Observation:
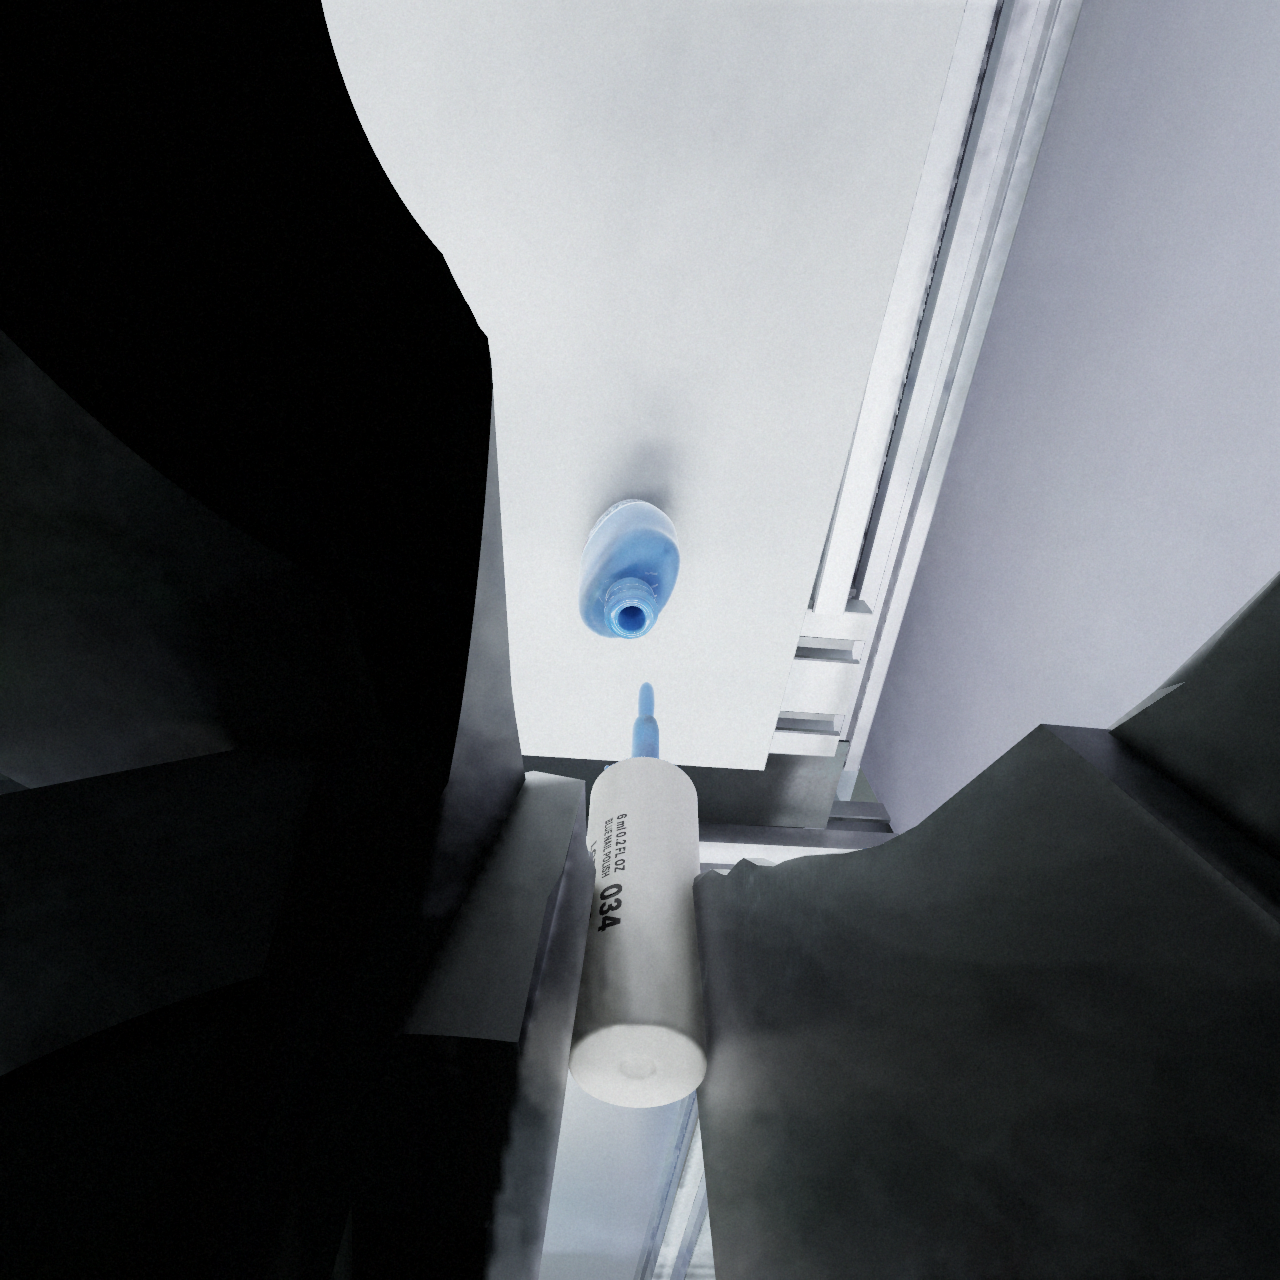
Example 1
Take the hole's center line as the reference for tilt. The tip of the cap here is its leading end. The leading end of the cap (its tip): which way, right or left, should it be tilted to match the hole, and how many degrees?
Left, 4°
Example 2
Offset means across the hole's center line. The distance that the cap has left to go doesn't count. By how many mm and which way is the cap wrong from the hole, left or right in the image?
1.9 mm right
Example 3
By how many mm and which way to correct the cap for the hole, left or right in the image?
1.9 mm left
